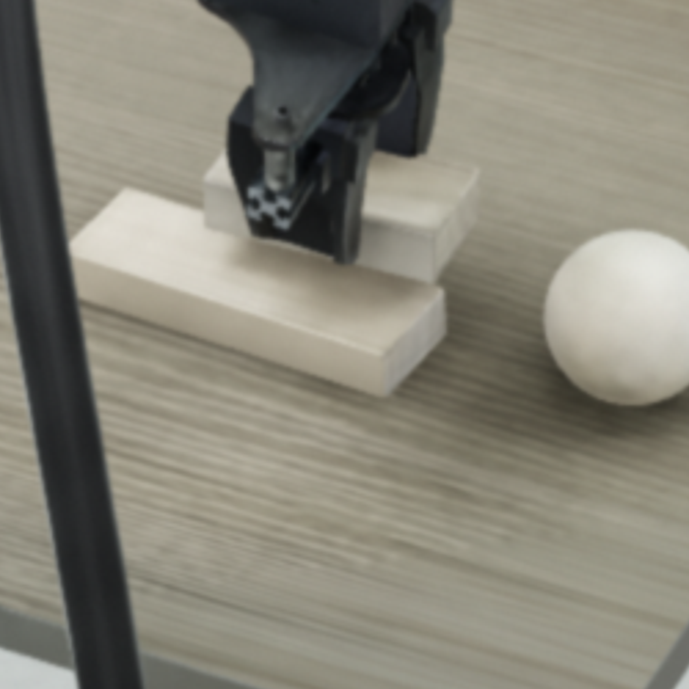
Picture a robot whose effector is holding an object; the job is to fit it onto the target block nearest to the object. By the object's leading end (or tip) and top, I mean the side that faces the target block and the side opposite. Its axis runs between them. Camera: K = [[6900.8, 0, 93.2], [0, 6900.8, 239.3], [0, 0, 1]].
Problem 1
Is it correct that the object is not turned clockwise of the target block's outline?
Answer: Yes
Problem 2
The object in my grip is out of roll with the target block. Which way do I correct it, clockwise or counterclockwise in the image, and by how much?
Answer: Clockwise, by 8°.
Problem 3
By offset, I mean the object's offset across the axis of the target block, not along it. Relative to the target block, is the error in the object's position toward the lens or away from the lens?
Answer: Away from the lens
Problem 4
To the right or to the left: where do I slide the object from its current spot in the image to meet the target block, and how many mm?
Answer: To the left, 22.3 mm
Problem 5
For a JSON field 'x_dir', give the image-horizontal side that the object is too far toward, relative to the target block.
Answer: right
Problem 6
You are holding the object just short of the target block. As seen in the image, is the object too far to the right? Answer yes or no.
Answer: Yes
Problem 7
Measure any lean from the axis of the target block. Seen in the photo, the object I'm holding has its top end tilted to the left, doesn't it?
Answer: No
